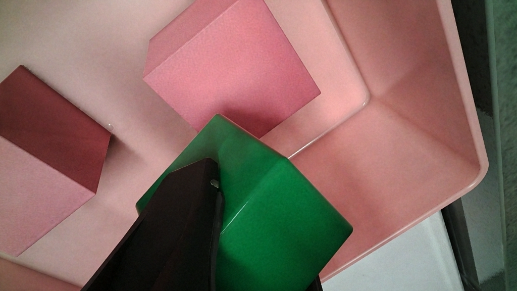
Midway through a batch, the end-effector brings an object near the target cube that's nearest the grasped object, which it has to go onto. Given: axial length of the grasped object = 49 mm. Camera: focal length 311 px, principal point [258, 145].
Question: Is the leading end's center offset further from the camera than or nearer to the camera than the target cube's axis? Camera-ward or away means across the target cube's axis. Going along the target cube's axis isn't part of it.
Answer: Further
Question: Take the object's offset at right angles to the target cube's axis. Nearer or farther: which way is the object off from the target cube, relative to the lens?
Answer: Farther
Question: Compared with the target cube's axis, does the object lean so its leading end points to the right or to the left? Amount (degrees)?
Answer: Left, 17°
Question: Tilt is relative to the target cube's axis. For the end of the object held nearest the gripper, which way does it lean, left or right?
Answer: right
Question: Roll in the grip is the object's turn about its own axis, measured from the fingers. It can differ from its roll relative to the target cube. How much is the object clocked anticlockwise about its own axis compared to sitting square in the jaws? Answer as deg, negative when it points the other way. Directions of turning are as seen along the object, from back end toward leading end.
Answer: 1
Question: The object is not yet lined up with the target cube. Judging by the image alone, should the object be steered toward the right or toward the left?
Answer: Toward the right
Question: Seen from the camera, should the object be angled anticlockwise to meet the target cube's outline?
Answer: No
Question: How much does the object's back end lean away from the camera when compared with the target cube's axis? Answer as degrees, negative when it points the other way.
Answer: -6
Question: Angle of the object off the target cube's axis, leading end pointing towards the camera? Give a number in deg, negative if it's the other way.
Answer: -6
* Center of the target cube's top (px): [239, 87]
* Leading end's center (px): [215, 187]
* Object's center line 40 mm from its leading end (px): [262, 241]
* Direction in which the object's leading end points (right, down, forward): [-0.50, -0.35, 0.80]
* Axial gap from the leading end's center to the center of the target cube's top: 27.1 mm
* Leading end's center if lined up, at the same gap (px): [253, 115]
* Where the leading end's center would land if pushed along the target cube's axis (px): [208, 151]
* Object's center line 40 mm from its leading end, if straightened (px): [232, 266]
